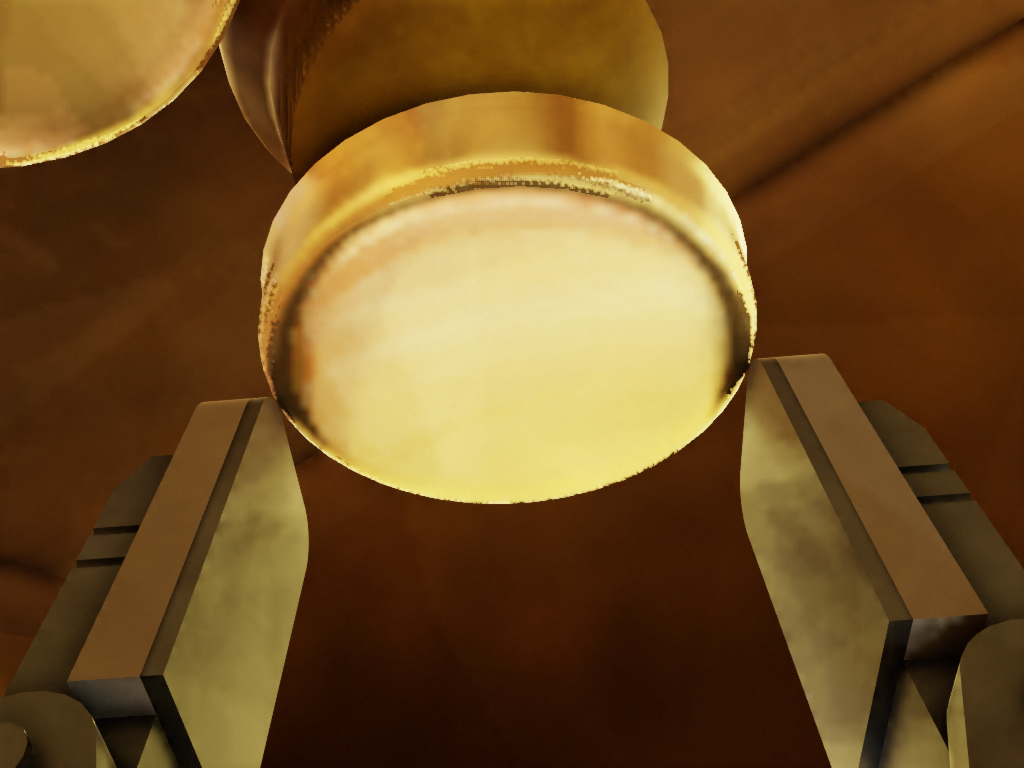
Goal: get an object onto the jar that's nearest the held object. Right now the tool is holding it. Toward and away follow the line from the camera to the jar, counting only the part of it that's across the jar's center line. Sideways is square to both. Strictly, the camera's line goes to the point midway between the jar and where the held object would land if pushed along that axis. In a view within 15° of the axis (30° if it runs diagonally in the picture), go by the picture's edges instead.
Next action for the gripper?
Swing the object's rear end 15.4° right and 6.2° away from the camera, pivoting on its leading end. Move the object 6.5 mm right and 8.2 mm towards the camera. Then guide it straight on.
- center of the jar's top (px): x=489, y=139
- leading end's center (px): x=506, y=299
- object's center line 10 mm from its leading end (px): x=510, y=368
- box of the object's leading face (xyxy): [262, 87, 745, 442]
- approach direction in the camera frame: [-0.33, -0.72, 0.61]
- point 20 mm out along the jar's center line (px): x=554, y=253
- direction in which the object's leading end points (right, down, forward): [-0.05, -0.76, 0.65]
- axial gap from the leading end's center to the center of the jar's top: 14.7 mm
